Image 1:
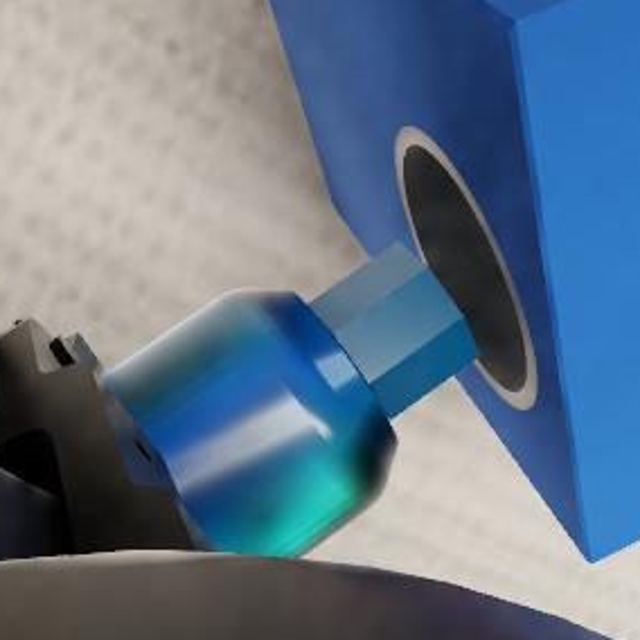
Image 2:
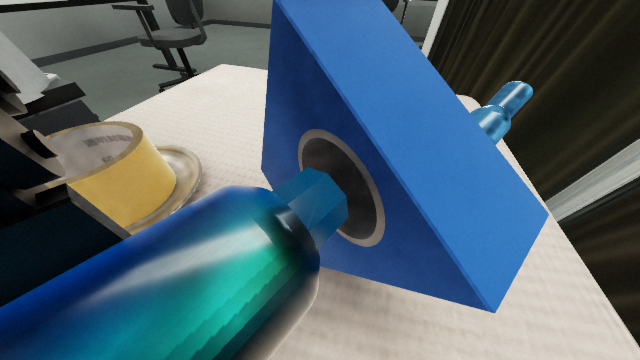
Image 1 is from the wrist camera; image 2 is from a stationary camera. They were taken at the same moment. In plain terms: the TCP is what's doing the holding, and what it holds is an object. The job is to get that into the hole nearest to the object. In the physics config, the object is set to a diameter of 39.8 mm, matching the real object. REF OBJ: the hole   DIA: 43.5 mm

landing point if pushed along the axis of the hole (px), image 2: (337, 187)
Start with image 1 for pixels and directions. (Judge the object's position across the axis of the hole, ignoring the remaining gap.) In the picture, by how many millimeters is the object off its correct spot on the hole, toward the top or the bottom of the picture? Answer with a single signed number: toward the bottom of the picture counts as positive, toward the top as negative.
+3 mm
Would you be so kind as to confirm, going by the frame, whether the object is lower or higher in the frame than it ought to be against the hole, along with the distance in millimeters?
Lower, 3 mm
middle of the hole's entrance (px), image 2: (332, 190)
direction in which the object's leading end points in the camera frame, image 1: [0.81, -0.57, 0.14]
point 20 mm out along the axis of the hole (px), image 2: (288, 217)
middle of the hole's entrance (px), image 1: (460, 270)
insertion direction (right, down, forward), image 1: [0.91, -0.40, 0.13]
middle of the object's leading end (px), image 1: (435, 302)
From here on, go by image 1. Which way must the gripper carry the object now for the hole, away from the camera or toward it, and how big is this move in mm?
Away from the camera, 4 mm.
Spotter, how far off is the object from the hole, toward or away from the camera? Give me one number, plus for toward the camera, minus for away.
+4 mm
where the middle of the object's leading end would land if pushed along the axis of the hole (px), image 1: (473, 285)
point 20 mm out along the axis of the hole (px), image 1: (349, 319)
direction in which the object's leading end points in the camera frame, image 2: [0.66, -0.50, 0.56]
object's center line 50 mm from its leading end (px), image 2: (167, 325)
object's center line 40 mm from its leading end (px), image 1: (225, 451)
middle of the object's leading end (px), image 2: (322, 195)
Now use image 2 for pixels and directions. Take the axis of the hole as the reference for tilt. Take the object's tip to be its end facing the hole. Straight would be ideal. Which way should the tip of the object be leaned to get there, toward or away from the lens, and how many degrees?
Toward the lens, 8°
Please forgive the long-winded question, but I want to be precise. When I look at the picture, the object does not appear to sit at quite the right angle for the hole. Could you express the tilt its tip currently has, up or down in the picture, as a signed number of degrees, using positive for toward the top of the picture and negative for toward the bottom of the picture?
+8°
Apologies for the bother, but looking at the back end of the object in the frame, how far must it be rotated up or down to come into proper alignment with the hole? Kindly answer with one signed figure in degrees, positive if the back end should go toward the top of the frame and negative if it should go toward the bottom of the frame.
+8°
